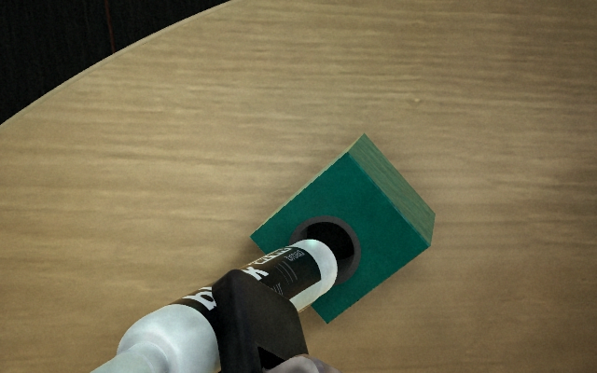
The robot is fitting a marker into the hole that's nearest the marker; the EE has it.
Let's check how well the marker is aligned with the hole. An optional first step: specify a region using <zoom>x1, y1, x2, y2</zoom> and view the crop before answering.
<zoom>220, 190, 380, 350</zoom>
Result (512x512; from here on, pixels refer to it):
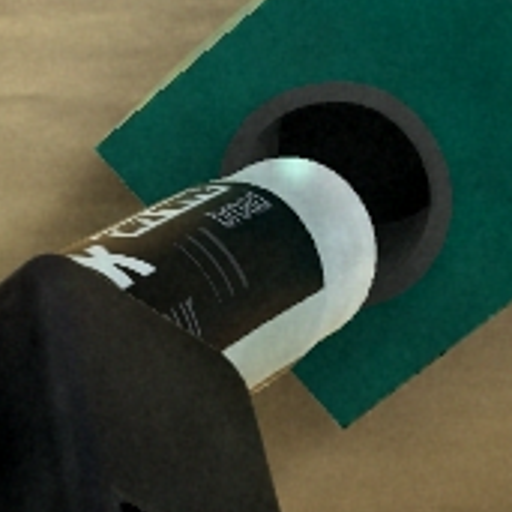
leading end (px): (286, 247)
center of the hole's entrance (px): (330, 194)
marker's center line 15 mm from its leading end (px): (234, 279)
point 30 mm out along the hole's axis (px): (261, 307)
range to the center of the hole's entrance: 21.5 cm
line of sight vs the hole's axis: 23 deg
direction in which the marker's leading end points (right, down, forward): [0.33, -0.07, 0.94]
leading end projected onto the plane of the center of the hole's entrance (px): (307, 213)
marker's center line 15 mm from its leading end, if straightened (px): (249, 306)
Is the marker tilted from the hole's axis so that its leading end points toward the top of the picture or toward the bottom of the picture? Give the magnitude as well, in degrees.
9 deg down
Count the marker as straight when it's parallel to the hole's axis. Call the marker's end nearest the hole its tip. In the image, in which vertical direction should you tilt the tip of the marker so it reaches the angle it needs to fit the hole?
Up
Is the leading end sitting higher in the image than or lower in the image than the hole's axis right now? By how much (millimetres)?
2.2 mm lower
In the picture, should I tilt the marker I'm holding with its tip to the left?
Yes
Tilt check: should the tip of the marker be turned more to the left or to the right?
left
